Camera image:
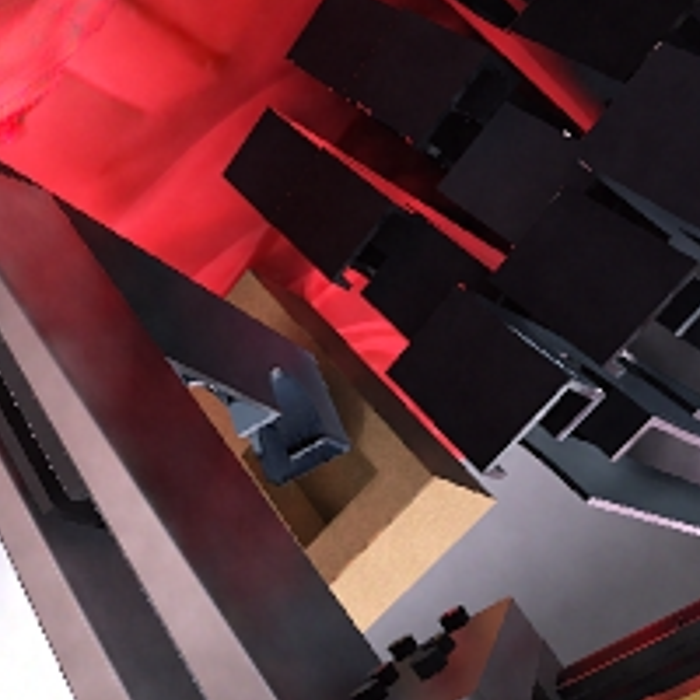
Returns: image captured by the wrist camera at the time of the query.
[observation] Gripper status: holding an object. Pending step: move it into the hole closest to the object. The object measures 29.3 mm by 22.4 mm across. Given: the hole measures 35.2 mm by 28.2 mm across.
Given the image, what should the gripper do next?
Swing the object's tail end 2° down in the image and 7° away from the camera, pivoting on its leading end. Roll it 17° counterclockwise, as seen from its tail end. Shift the object 10.1 mm down in the image and 4.9 mm toward the camera. Then slide it straight in.
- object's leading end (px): (296, 419)
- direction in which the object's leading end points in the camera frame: [0.63, 0.32, 0.71]
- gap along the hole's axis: 3.0 mm
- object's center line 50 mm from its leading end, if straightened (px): (163, 366)
